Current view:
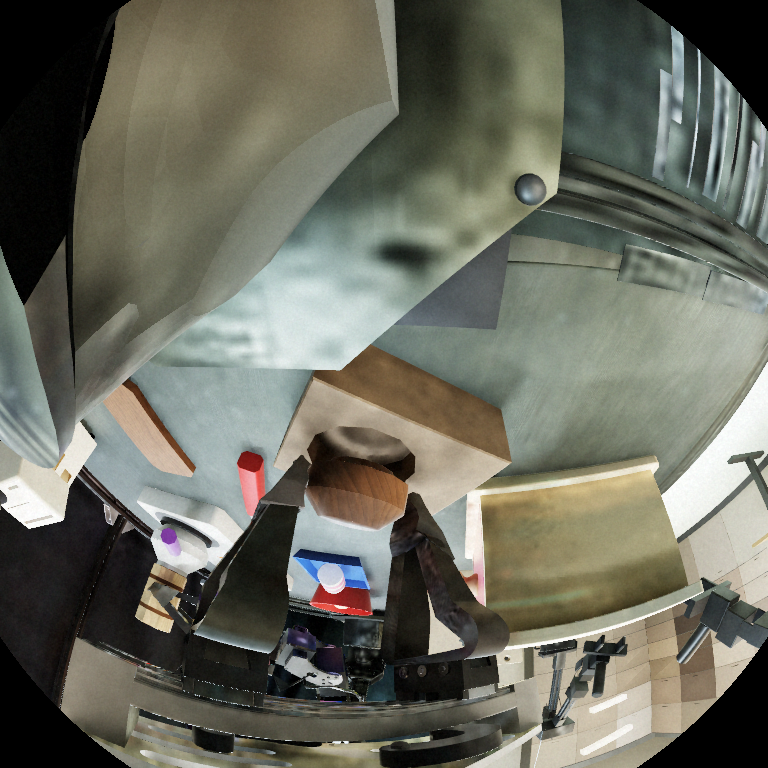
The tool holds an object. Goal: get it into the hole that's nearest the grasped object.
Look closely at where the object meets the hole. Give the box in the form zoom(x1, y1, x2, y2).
zoom(310, 360, 490, 540)
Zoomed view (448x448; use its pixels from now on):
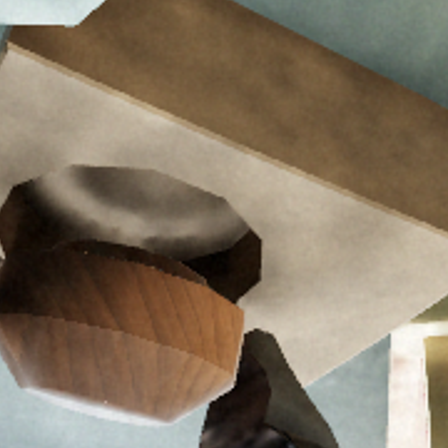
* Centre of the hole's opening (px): (127, 254)
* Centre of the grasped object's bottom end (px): (128, 271)
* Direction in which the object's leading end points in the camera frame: [0.20, -0.81, 0.55]
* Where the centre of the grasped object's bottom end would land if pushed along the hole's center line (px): (131, 253)
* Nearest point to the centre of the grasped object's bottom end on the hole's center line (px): (123, 271)

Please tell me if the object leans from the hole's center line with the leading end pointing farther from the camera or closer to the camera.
Closer

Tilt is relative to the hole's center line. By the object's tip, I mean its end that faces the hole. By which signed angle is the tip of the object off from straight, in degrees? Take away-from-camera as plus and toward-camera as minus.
-15°

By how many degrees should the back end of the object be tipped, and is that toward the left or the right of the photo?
4°, toward the right.
